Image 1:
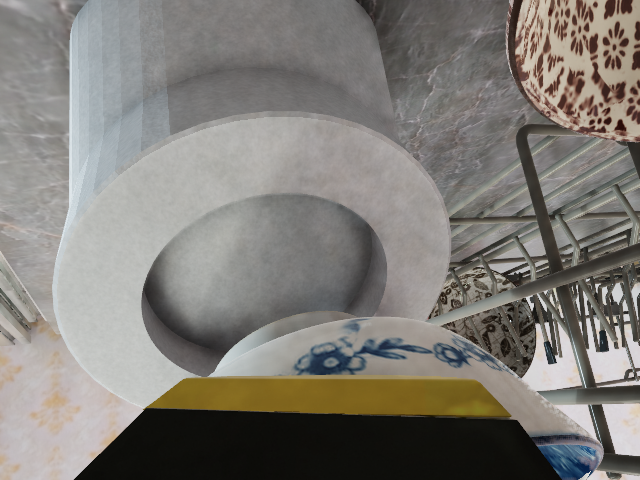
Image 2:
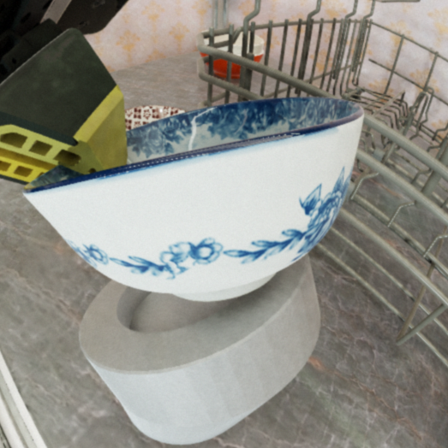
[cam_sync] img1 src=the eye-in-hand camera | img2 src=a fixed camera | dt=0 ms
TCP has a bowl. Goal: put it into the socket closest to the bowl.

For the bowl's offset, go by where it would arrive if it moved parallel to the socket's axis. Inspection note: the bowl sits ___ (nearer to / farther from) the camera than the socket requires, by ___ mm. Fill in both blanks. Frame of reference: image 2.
Nearer to, 13.4 mm
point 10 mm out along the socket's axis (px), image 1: (278, 325)
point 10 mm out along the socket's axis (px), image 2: (176, 260)
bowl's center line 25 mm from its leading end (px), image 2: (207, 206)
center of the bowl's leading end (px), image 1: (294, 362)
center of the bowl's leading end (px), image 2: (220, 264)
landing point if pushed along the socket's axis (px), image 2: (226, 277)

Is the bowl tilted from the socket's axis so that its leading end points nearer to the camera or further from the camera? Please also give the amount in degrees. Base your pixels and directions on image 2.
4 deg further

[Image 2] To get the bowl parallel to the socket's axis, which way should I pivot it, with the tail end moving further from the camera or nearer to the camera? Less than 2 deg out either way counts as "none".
further
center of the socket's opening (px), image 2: (185, 279)

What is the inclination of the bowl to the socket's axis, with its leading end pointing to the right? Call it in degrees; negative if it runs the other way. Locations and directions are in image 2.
-8

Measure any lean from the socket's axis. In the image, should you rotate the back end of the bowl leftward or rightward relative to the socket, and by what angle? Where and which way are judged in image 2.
Leftward, 8°

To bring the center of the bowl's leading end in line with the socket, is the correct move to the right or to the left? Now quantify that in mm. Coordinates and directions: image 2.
16.5 mm left

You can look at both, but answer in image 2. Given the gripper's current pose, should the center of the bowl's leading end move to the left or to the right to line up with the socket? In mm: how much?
16.5 mm left
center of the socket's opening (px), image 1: (271, 300)
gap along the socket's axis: 6.4 mm
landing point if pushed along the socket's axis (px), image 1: (290, 346)

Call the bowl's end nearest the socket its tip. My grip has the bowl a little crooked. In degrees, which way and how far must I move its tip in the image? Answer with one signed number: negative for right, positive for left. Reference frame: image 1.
-3°

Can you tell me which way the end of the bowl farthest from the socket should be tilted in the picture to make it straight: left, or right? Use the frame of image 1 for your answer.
Left
